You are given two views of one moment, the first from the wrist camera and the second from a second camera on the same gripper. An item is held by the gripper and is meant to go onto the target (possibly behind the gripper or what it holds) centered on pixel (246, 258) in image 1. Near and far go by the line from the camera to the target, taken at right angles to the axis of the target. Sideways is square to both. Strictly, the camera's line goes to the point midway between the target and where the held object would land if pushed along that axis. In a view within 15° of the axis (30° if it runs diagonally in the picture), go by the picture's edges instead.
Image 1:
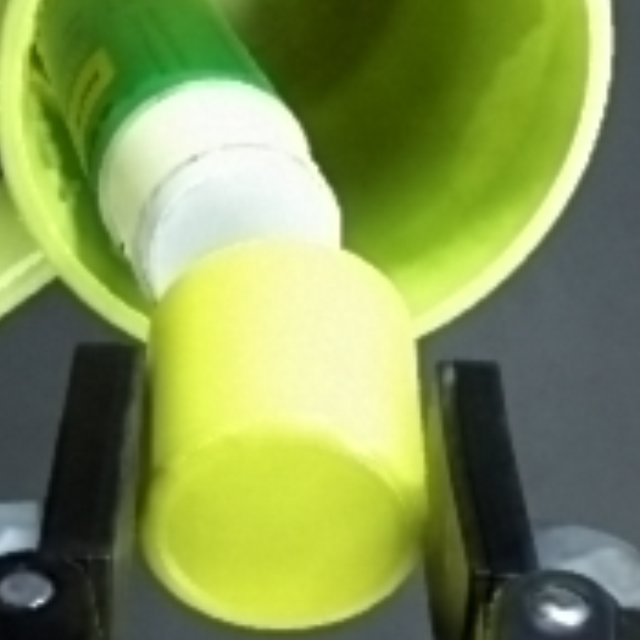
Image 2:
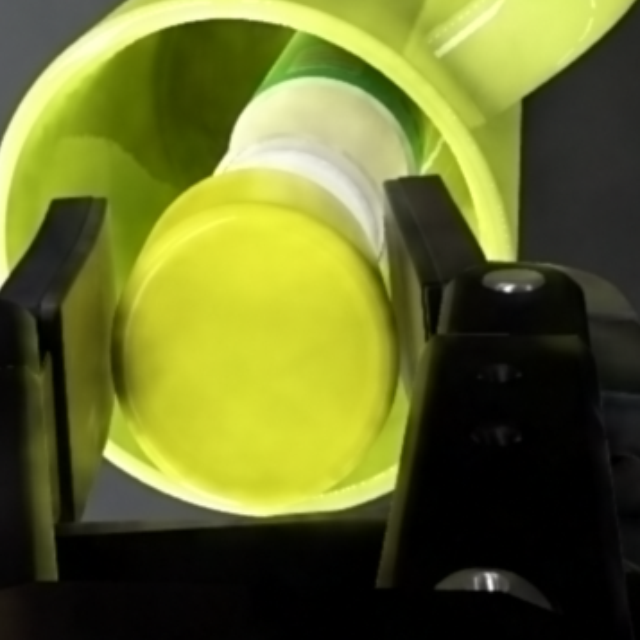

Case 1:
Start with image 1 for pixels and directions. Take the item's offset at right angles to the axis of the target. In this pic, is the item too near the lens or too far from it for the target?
Too far
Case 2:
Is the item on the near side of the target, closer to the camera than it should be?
No
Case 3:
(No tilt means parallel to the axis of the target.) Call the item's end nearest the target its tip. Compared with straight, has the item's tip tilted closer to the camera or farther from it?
Closer to the camera.
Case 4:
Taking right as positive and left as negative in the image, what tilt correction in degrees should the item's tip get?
-17°
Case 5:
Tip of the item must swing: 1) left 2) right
1
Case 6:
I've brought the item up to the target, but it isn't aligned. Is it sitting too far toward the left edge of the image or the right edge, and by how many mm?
The left edge, 1.0 mm
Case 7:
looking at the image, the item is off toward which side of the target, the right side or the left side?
the left side
